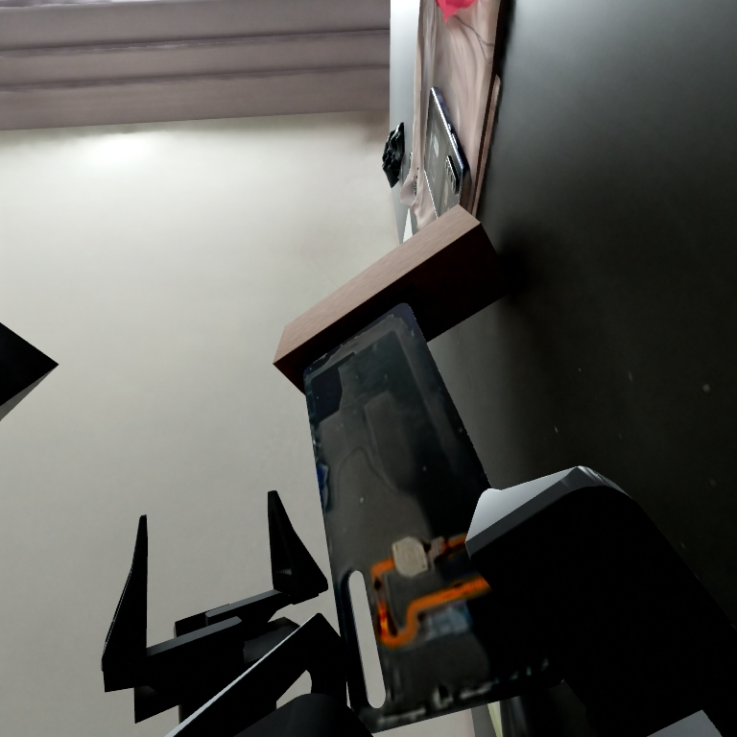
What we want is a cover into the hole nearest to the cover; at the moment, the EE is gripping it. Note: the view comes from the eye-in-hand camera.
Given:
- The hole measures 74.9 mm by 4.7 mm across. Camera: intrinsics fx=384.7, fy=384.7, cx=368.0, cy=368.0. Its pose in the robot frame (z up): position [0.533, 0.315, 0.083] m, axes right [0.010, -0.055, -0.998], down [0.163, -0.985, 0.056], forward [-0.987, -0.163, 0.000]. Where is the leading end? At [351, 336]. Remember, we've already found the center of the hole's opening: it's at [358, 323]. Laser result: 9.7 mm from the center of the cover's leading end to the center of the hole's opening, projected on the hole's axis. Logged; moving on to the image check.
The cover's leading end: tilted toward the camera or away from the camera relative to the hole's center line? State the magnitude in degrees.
Toward, 13°
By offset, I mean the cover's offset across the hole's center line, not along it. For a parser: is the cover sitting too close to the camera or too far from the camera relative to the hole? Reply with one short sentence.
It is too far from the camera.
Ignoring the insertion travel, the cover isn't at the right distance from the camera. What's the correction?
Bring it closer to the camera.
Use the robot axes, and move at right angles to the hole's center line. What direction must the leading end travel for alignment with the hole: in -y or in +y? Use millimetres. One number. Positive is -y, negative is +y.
-2.7
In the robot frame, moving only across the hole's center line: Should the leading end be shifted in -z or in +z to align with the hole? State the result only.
-z
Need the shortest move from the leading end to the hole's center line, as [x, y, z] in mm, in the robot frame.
[1.2, 2.7, -4.2]
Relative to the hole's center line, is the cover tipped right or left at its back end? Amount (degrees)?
Right, 12°
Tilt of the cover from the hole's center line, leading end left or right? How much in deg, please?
Left, 12°
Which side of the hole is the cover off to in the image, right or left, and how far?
Left, 4.0 mm
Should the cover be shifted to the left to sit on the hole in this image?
No
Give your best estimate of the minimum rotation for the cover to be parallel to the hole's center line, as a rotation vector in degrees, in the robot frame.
[-4, -10, 14]
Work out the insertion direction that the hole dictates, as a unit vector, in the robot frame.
[-0.92, 0.40, 0.00]
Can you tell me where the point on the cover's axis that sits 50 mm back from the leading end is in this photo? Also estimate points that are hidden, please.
[372, 407]
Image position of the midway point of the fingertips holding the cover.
[410, 571]
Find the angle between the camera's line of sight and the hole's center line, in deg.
26°
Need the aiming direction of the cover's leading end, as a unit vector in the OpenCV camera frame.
[-0.23, -0.71, 0.67]
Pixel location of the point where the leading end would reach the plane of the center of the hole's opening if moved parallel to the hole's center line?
[351, 328]
